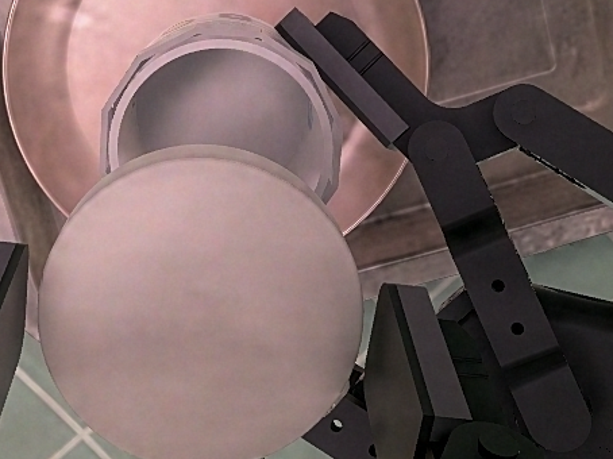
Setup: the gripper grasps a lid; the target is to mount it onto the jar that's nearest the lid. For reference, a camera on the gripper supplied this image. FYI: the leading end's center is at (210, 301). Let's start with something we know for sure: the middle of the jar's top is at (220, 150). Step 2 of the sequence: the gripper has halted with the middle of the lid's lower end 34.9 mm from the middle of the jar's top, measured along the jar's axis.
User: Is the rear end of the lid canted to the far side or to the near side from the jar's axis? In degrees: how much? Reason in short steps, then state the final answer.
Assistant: If it were straight, the lid would be seen about 23° from end-on
It's seen about 20° from end-on
Its rear end leans 23 - 20 = 3° to the near side, so its leading end points to the far side
=> Near side, 3°

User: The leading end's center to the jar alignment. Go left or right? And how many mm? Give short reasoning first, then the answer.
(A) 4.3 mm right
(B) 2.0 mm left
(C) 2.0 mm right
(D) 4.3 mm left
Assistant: Leading end at (210, 301), jar at (220, 150)
Gap along the axis ≈ 34.9 mm
Pushed straight on, it lands at (211, 235)
Its miss has a component of 9.9 px left
Scale that way ≈ 4.89 px/mm
Offset = 9.9 / 4.89 = 2.0 mm
=> C

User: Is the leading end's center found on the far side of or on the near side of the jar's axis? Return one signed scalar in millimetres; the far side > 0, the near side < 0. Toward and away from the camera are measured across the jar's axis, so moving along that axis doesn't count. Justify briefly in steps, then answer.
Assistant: Leading end at (210, 301), jar at (220, 150)
Gap along the axis ≈ 34.9 mm
Pushed straight on, it lands at (211, 235)
Its miss has a component of 85.1 px to the far side
Scale that way ≈ 4.7 px/mm
Offset = 85.1 / 4.7 = 18.1 mm
=> 18.1
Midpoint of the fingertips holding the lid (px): (199, 318)
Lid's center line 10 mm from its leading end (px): (210, 322)
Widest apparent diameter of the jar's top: 225 px
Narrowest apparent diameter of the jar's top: 216 px
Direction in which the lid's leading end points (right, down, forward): [0.00, -0.15, 0.99]
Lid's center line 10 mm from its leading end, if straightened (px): (210, 325)
